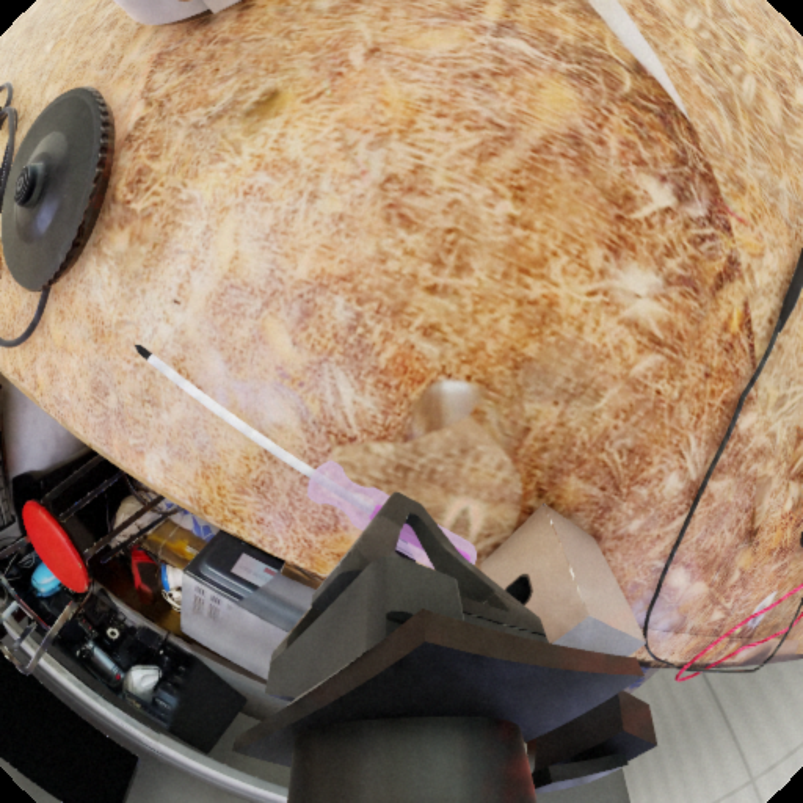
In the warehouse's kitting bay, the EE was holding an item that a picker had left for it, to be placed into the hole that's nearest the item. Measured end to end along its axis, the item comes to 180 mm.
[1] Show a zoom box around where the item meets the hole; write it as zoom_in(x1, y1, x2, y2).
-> zoom_in(380, 460, 580, 660)
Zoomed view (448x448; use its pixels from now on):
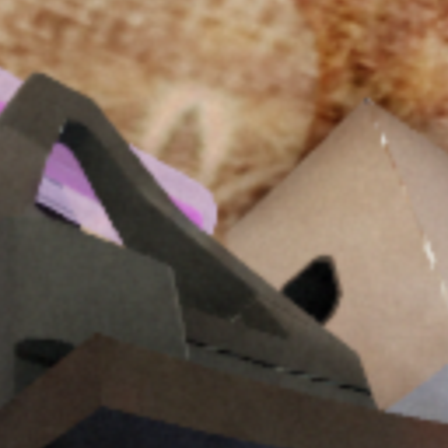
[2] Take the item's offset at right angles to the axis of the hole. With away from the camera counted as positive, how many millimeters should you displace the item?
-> -5.9 mm
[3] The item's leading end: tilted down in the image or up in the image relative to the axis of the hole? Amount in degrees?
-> Up, 1.9°
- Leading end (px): [198, 233]
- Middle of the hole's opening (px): [305, 301]
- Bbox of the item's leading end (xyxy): [175, 201, 221, 266]
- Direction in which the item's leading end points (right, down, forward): [0.83, 0.55, 0.11]
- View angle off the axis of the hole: 54.4°
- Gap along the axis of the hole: 28.1 mm
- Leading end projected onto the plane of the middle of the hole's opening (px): [296, 287]
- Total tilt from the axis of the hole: 2.3°
